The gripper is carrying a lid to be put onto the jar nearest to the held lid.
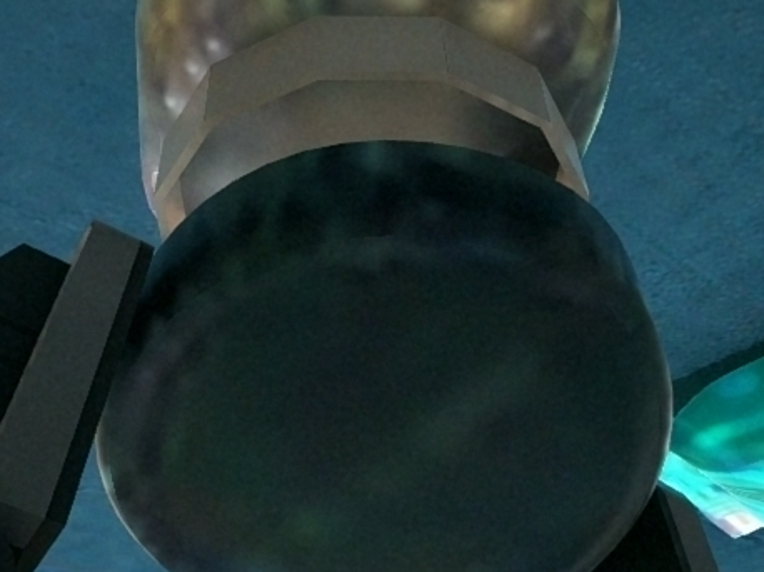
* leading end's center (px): [388, 378]
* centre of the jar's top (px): [371, 235]
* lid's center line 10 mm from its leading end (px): [391, 438]
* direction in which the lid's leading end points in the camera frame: [-0.02, -0.53, 0.85]
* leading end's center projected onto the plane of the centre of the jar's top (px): [380, 233]
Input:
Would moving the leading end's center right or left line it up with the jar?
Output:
left
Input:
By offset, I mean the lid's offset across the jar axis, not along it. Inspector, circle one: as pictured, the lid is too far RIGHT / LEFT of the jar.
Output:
Right
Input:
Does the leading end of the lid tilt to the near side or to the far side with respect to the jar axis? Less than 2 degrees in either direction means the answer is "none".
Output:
far side
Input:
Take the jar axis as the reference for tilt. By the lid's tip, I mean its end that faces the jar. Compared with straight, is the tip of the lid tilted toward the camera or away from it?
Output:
The tip is tilted 14° away from the camera.
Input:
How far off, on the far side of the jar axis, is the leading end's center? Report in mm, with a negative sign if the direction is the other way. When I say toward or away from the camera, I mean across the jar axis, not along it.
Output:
-0.5
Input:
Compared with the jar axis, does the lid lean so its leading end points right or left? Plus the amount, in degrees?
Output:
right, 1 degree
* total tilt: 14 degrees
